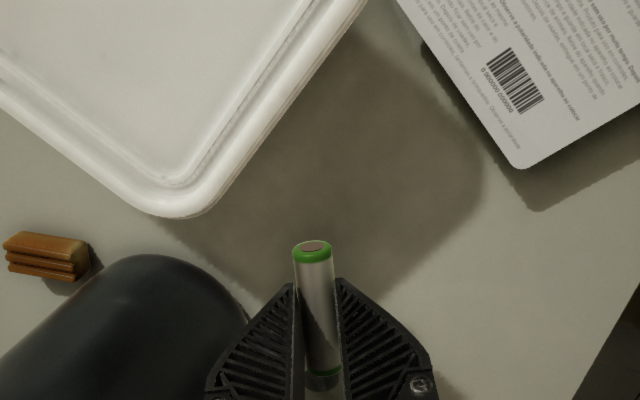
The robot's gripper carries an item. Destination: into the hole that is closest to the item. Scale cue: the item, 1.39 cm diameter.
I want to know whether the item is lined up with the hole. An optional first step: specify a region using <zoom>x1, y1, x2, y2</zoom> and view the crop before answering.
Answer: <zoom>200, 170, 430, 400</zoom>
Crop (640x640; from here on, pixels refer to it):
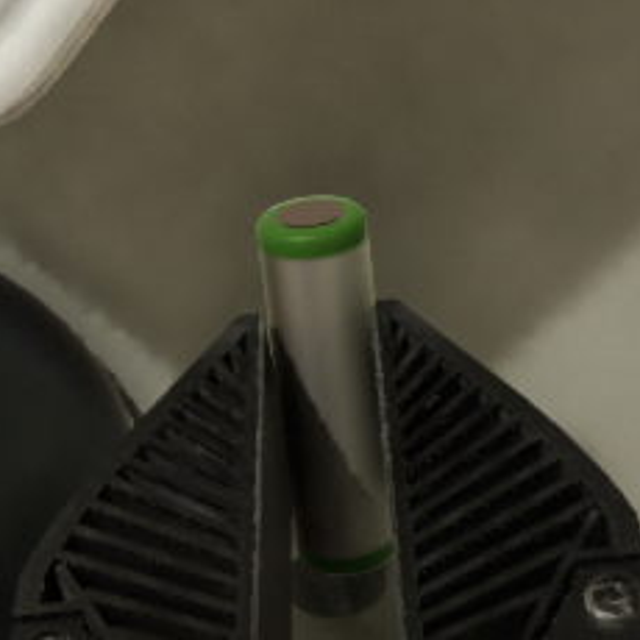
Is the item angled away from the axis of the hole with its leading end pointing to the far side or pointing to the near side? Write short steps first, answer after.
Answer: If it were straight, the item would be seen about 48° from end-on
It's seen about 55° from end-on
Its back end leans 55 - 48 = 7° to the far side, so its leading end points to the near side
Final answer: near side
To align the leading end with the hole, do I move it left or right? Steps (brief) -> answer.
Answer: Leading end at [349, 553], hole at [336, 578]
Gap along the axis ≈ 7.5 mm
Pushed straight in, it lands at [353, 595]
Its miss has a component of 15.4 px right
Scale that way ≈ 7.15 px/mm
Offset = 15.4 / 7.15 = 2.2 mm
Final answer: left
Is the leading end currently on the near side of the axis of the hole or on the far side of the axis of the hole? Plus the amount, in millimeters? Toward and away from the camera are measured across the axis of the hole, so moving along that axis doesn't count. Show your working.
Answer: Leading end at [349, 553], hole at [336, 578]
Gap along the axis ≈ 7.5 mm
Pushed straight in, it lands at [353, 595]
Its miss has a component of 18.7 px to the near side
Scale that way ≈ 5.2 px/mm
Offset = 18.7 / 5.2 = 3.6 mm
Final answer: 3.6 mm to the near side
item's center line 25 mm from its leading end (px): [330, 390]
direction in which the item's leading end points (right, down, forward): [0.10, 0.95, 0.28]
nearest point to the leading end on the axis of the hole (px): [332, 537]
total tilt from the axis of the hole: 7 deg
